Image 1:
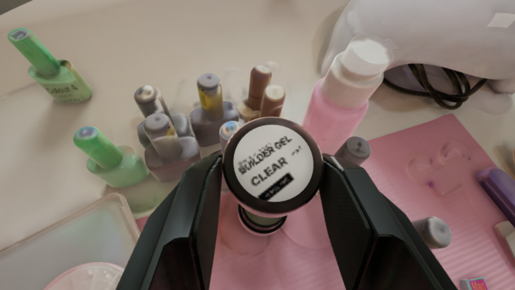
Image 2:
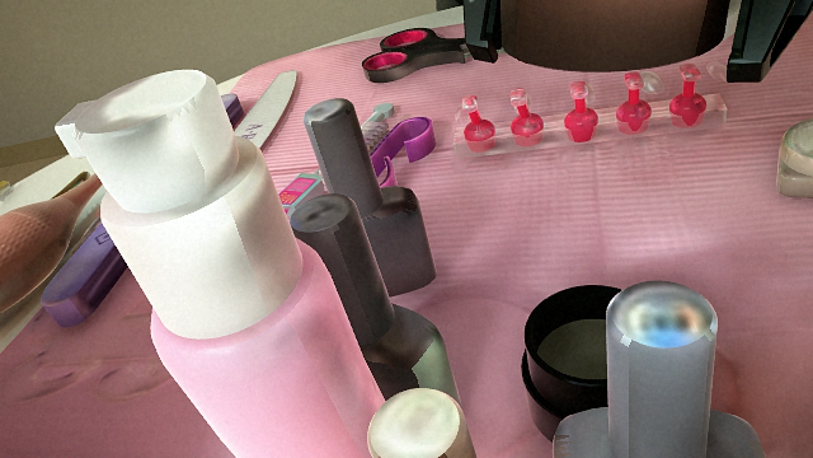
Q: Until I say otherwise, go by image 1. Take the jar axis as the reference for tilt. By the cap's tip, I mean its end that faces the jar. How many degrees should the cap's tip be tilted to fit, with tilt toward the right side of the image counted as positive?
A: -3°

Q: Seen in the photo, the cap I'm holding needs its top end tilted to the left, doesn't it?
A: No

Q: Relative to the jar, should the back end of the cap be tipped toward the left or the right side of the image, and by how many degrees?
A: Toward the right side, 3 degrees

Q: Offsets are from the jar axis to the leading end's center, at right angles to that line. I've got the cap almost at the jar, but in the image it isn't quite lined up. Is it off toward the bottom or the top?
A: bottom

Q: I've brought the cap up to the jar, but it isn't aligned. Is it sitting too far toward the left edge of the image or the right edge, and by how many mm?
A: The left edge, 6 mm

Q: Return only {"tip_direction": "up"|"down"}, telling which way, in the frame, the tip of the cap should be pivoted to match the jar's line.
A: {"tip_direction": "down"}
